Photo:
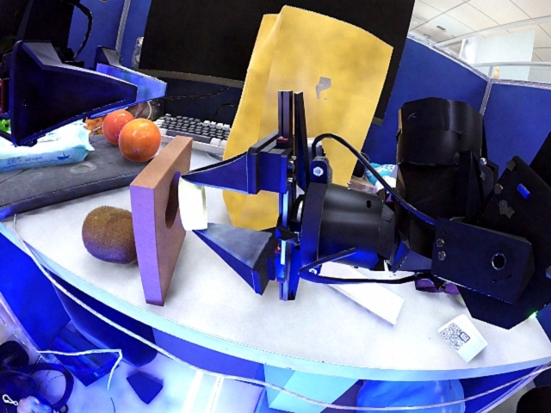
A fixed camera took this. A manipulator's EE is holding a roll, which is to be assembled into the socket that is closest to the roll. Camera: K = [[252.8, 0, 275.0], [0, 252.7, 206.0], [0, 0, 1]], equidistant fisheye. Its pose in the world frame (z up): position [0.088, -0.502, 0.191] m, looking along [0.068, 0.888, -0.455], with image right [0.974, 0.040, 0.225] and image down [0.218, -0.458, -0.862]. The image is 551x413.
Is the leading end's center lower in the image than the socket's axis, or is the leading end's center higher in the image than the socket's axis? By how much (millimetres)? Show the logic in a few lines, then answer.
Leading end at (183, 202), socket at (173, 200)
Gap along the axis ≈ 8.8 mm
Pushed straight in, it lands at (173, 200)
Its miss has a component of 0.8 px down in the image
Scale that way ≈ 1.21 px/mm
Offset = 0.8 / 1.21 = 0.7 mm
Final answer: 0.7 mm lower
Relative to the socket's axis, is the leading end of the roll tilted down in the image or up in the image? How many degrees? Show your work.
Leading end at (183, 202)
10 mm back along its center line: (195, 201)
If it were straight, that would be at (195, 204)
The difference has a component of 3.0 px up in the image
At about 1.21 px/mm, that's 3.0 / 1.21 = 2.5 mm
Its rear end leans asin(2.5 / 10) = 14° that way, so its leading end points down in the image
Final answer: 14° down
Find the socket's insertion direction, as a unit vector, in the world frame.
[-0.99, -0.13, 0.00]
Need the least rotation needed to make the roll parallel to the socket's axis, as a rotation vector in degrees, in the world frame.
[-1, 12, -8]
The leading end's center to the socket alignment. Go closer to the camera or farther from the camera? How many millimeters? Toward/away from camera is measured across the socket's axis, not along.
Can't tell exactly from this view: somewhere between 11.0 mm closer and 6.0 mm farther. A closer look or another angle would help.
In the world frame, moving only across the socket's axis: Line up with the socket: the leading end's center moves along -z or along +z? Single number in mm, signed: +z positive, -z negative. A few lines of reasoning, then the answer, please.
Move down in the image ≈ -0.6 mm, along [0.06, -0.49, -0.87]
Move farther from the camera ≈ 0.3 mm, along [-0.11, 0.86, -0.50]
z: -0.6 × -0.87 + 0.3 × -0.5 = 0.4 mm
Final answer: 0.4
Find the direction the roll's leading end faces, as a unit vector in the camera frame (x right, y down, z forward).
[-0.98, 0.09, -0.20]
